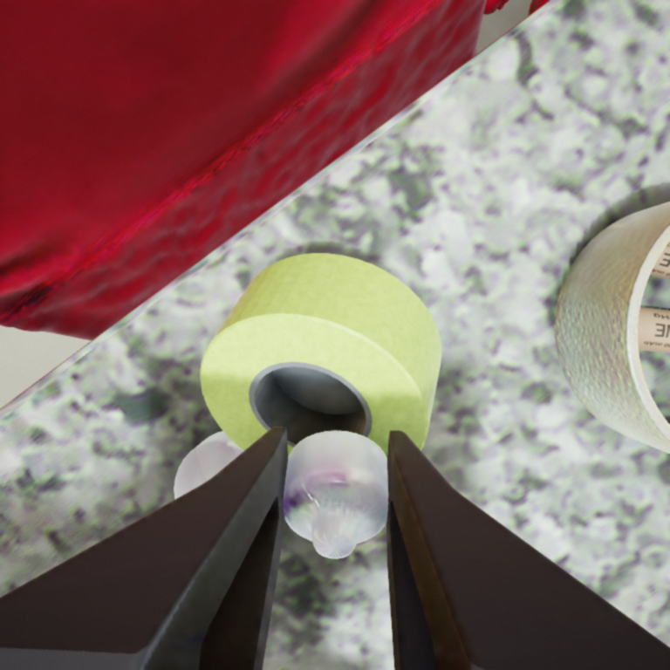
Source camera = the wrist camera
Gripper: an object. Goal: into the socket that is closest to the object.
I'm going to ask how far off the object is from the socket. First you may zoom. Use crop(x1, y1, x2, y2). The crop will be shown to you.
crop(70, 320, 420, 670)
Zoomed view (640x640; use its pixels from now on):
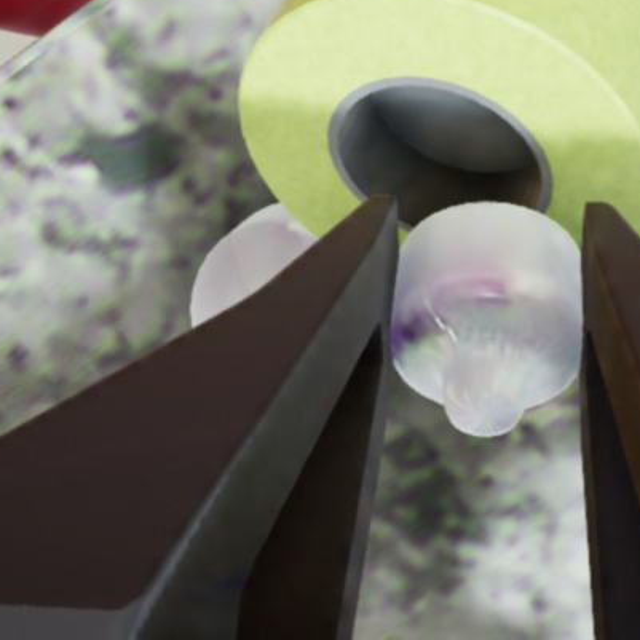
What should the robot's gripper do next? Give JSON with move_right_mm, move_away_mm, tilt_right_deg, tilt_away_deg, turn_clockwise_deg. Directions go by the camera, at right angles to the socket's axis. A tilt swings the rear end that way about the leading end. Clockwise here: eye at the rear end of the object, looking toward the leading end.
{"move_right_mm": -10.4, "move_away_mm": -0.5, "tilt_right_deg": -11, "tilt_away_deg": 7, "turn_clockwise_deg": 0}
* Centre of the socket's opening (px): (438, 166)
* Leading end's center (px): (490, 267)
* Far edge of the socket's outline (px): (417, 229)
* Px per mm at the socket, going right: 7.8
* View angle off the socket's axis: 49°
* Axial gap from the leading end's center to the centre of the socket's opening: 11.6 mm
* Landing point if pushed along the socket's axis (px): (513, 196)
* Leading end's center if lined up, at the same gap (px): (410, 234)
